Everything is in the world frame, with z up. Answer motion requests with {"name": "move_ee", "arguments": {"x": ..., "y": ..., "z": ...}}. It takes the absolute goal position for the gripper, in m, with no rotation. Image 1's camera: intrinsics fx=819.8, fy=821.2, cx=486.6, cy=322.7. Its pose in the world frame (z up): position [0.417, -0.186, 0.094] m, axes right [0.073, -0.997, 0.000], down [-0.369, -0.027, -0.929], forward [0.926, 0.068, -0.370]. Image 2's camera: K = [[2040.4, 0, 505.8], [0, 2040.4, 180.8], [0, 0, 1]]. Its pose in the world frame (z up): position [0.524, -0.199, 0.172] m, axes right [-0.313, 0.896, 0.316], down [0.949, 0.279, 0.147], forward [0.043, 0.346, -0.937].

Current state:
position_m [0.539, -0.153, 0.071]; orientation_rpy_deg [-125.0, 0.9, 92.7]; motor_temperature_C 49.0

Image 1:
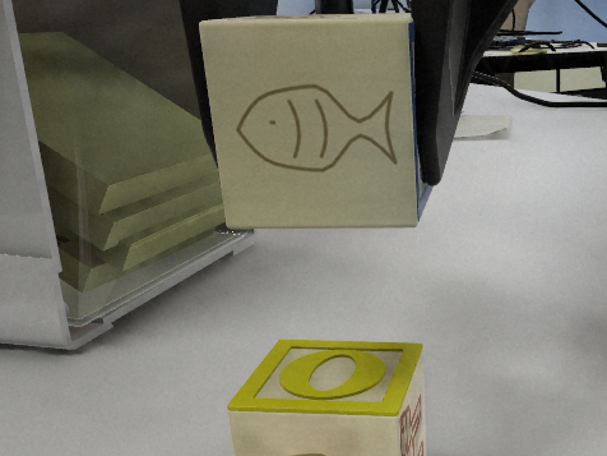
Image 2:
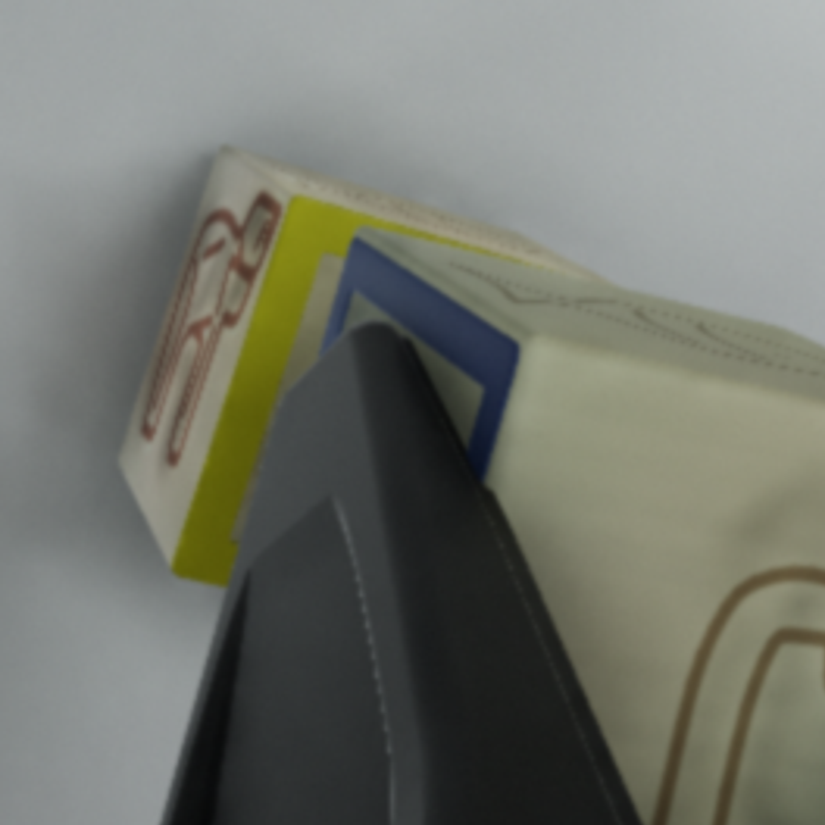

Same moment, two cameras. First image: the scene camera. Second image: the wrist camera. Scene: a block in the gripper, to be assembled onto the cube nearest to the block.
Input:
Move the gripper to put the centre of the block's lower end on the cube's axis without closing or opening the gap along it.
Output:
{"name": "move_ee", "arguments": {"x": 0.542, "y": -0.149, "z": 0.071}}

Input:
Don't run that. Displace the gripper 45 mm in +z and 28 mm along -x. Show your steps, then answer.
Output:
Now at [0.539, -0.153, 0.071]
Move by [-0.028, 0.000, 0.045]
x: 0.539 - 0.028 = 0.511
y: -0.153 + 0.000 = -0.153
z: 0.071 + 0.045 = 0.116
So: {"name": "move_ee", "arguments": {"x": 0.511, "y": -0.153, "z": 0.116}}

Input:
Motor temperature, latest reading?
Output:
49.0 C
